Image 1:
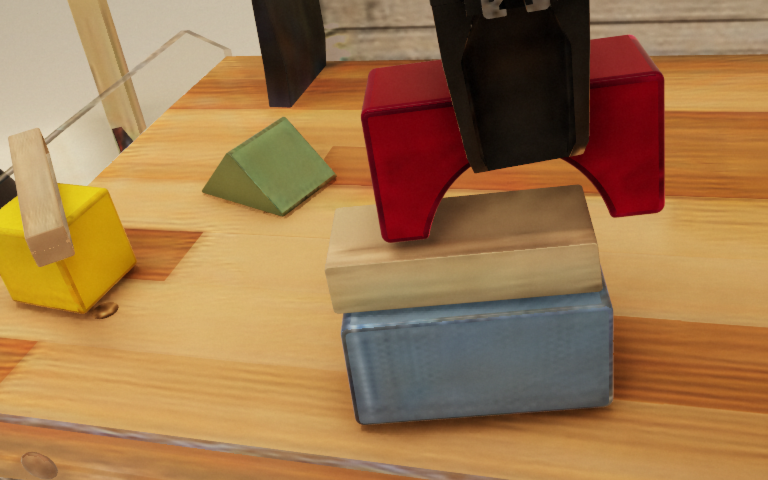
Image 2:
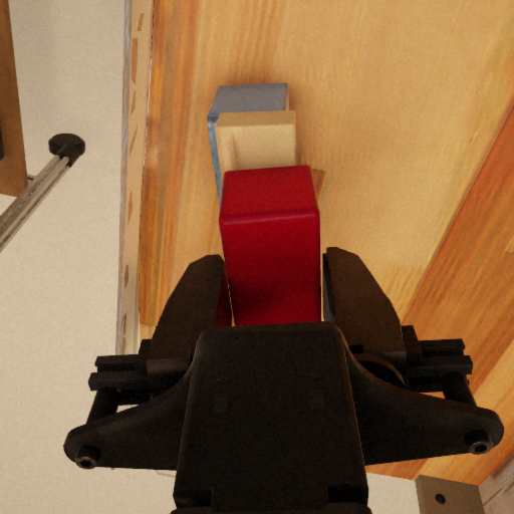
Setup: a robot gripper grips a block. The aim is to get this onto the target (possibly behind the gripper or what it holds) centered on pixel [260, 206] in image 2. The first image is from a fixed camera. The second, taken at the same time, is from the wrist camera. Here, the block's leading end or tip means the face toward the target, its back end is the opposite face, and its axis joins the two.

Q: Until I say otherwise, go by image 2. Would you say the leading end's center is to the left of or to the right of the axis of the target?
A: right

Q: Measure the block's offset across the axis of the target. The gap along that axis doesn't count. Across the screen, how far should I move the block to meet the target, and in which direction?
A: 6 mm to the left

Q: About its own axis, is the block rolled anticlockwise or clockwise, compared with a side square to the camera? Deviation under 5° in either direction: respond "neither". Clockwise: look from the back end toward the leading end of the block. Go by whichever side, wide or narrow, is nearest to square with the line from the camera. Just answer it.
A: neither

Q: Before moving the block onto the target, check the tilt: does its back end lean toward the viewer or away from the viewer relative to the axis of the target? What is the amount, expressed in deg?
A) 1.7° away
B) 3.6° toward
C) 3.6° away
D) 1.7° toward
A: D

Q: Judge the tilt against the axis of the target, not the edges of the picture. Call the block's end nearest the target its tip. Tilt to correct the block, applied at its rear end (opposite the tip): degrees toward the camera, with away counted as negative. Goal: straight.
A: -1.7°

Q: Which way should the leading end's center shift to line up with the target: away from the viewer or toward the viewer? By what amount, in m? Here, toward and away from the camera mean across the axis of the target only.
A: toward, 0.013 m
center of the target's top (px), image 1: [457, 223]
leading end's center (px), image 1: [516, 201]
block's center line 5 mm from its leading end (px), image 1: [514, 181]
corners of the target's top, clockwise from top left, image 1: [333, 206], [583, 181], [599, 243], [322, 268]
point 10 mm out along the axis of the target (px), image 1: [453, 185]
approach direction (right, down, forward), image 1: [0.14, 0.83, 0.55]
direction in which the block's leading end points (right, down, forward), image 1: [0.15, 0.87, 0.46]
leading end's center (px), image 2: [273, 240]
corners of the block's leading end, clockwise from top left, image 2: [223, 169], [310, 162], [314, 300], [242, 305]
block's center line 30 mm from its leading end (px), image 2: [275, 294]
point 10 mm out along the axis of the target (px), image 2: [257, 221]
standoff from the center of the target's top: 0.002 m
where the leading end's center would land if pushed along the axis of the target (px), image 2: [273, 238]
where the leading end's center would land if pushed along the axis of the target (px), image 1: [516, 208]
